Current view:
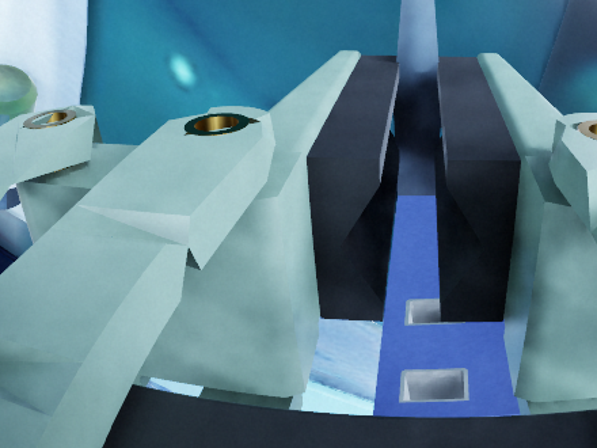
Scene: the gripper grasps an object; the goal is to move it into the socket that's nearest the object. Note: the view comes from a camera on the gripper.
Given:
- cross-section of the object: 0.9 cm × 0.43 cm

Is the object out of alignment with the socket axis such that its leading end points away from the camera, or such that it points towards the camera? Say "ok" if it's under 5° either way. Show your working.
Leading end at [417, 190]
30 mm back along its center line: [417, 57]
If it were straight, that would be at [403, 55]
The difference has a component of 2.9 px towards the camera
At about 1.81 px/mm, that's 2.9 / 1.81 = 1.6 mm
Its back end leans asin(1.6 / 30) = 3° that way, so its leading end points away from the camera
Answer: ok

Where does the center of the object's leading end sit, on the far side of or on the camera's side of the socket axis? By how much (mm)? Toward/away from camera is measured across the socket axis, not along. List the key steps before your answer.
Leading end at [417, 190], socket at [435, 311]
Gap along the axis ≈ 29.8 mm
Pushed straight in, it lands at [427, 290]
Its miss has a component of 20.9 px away from the camera
Scale that way ≈ 2.97 px/mm
Offset = 20.9 / 2.97 = 7.0 mm
Answer: far side, 7.0 mm

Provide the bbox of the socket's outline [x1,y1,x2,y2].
[408, 298, 461, 323]
